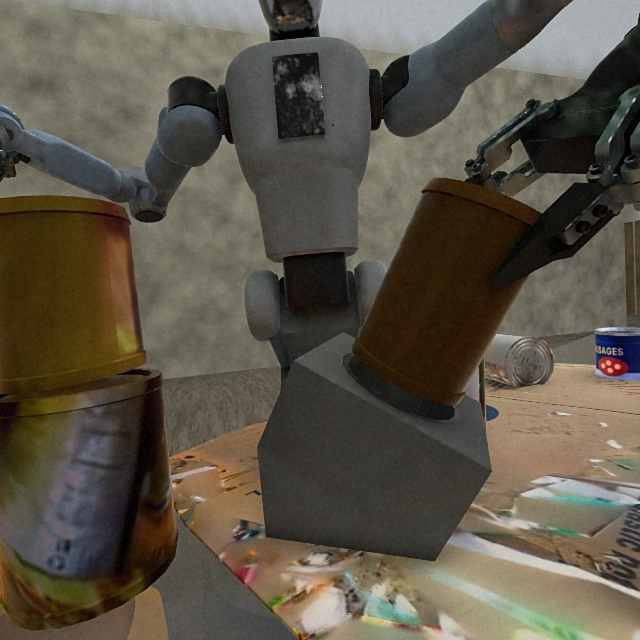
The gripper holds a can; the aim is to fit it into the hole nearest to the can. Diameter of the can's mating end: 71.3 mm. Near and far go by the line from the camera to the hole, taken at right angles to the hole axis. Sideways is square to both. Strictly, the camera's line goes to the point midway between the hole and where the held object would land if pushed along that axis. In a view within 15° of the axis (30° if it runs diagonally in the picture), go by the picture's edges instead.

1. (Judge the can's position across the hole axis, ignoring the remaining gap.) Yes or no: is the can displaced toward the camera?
Yes
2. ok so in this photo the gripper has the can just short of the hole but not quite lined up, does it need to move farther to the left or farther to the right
farther to the right
